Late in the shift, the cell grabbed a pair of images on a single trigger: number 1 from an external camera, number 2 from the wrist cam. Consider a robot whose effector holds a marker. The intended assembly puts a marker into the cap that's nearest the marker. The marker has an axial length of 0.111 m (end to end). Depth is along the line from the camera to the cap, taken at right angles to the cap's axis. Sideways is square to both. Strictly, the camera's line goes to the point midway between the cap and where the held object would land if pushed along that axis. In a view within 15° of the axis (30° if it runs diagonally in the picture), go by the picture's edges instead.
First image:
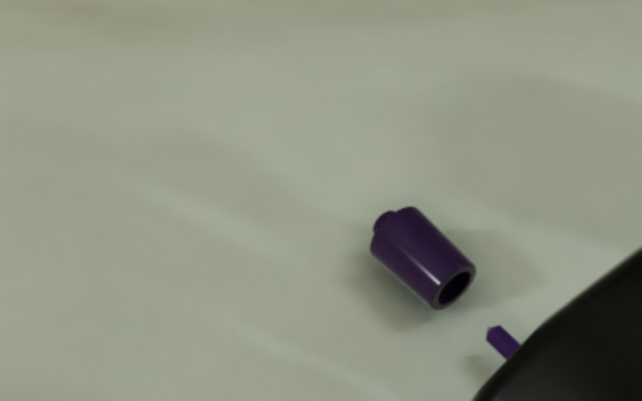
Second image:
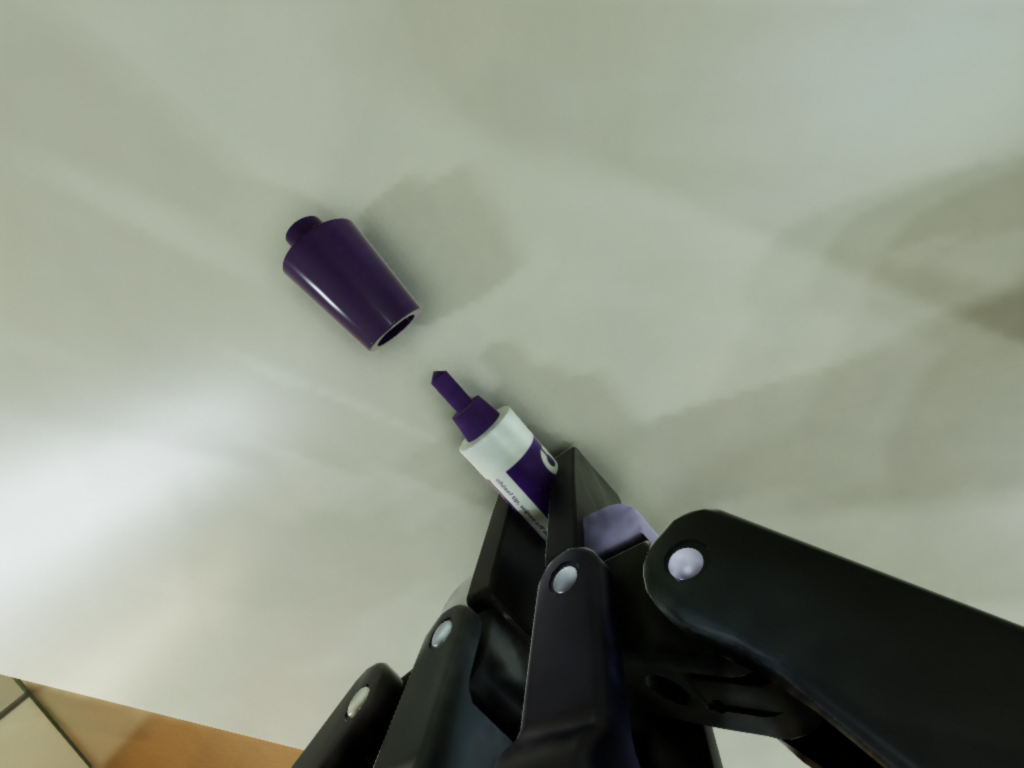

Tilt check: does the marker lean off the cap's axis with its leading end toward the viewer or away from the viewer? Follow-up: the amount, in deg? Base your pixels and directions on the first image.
Away, 1.0 deg
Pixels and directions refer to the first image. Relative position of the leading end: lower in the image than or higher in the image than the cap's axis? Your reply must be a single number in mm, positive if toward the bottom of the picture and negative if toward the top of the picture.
+2
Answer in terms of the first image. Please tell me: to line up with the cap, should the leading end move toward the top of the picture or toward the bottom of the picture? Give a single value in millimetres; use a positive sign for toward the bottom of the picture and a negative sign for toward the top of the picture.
-2
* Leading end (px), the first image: (487, 327)
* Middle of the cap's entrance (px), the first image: (454, 288)
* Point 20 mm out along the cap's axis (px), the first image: (514, 343)
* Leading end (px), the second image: (433, 371)
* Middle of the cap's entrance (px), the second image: (396, 330)
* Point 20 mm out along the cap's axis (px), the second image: (454, 392)
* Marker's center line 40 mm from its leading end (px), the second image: (534, 484)
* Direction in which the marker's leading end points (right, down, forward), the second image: [-0.64, -0.75, -0.16]
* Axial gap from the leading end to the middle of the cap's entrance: 13 mm
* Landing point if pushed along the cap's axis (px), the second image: (396, 331)
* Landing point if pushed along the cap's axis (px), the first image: (450, 292)
